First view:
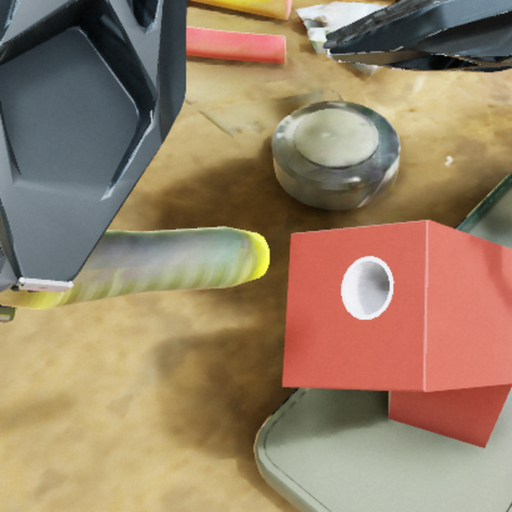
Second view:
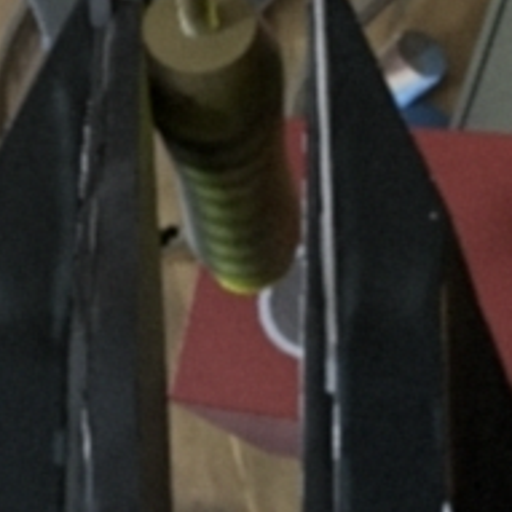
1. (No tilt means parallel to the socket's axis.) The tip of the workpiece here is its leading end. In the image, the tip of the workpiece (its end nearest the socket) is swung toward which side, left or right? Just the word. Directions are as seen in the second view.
left
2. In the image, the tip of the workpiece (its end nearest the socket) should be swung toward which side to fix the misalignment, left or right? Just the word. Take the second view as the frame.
right
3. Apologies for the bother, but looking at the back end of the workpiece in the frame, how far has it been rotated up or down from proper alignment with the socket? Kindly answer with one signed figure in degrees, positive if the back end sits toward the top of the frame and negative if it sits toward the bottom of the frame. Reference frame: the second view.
+8.1°
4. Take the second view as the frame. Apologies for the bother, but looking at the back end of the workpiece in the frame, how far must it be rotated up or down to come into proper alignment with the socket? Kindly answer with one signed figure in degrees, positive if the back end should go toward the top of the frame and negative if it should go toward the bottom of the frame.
-8.1°
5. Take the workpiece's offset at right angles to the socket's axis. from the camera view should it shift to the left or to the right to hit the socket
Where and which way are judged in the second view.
to the left
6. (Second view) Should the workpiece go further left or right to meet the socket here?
left
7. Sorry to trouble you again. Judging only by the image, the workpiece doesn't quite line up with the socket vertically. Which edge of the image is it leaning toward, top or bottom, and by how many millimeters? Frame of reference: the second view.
Bottom, 3.1 mm
